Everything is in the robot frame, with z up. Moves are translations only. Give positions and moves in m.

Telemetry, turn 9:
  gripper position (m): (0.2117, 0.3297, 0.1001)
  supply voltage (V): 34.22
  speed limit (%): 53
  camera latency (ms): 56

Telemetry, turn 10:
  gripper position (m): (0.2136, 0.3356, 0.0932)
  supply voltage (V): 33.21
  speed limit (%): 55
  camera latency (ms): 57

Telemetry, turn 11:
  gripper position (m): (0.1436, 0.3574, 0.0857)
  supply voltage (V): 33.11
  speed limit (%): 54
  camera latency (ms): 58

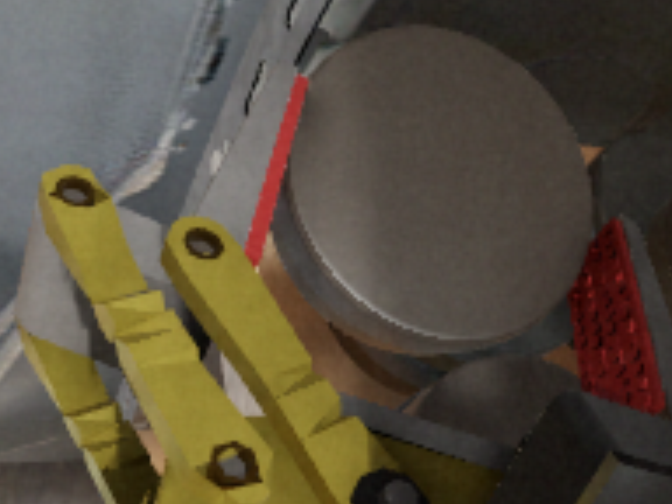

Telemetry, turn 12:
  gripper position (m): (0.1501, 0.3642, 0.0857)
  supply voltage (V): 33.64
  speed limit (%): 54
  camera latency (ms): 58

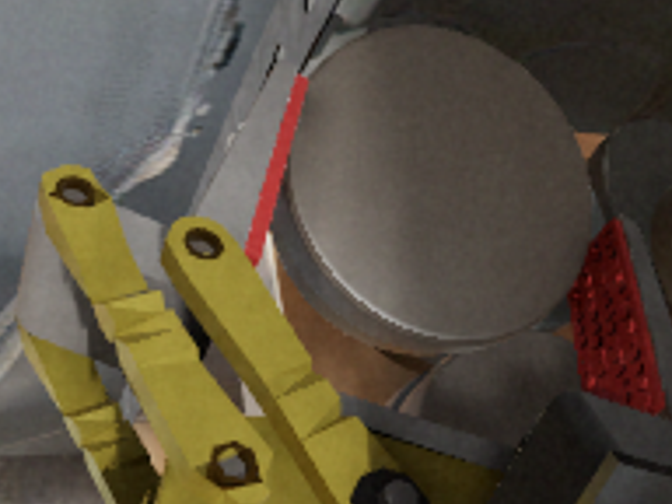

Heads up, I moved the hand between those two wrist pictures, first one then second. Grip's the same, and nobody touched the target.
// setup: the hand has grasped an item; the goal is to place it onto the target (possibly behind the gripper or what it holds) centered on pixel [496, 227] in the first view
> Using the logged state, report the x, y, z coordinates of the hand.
(0.1501, 0.3642, 0.0857)
